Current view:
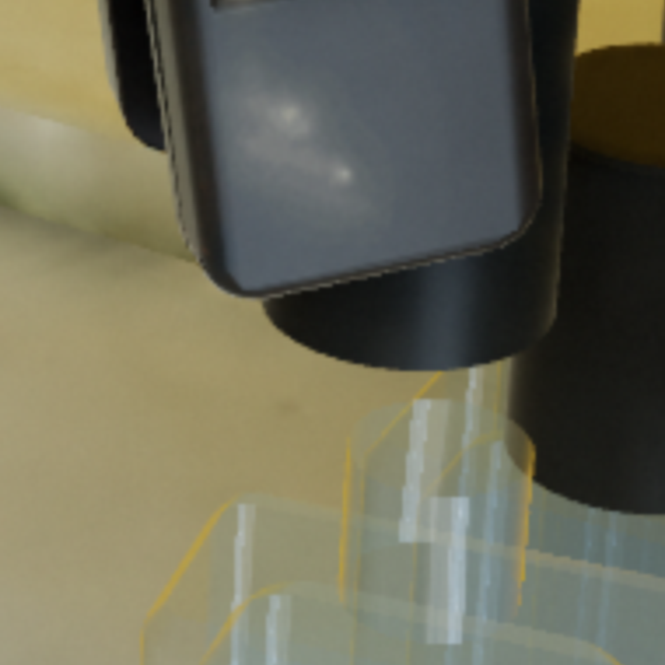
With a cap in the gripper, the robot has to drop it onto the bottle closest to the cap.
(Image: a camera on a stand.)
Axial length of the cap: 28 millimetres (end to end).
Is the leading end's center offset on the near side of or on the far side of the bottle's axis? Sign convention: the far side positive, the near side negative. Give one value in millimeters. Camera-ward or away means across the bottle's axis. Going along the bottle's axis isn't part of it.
-2.0
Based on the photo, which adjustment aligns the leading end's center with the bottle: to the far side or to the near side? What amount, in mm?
Far side, 2.0 mm
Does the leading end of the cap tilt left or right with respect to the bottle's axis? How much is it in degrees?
0°
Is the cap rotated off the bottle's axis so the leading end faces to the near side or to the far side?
Near side
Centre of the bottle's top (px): (440, 447)
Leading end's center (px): (407, 300)
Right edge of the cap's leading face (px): (555, 310)
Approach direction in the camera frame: [-0.05, 0.87, 0.49]
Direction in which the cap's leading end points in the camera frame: [-0.05, 0.89, 0.45]
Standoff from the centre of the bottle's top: 12.2 mm
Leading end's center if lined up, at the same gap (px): (452, 288)
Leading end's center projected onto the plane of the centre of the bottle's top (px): (397, 460)
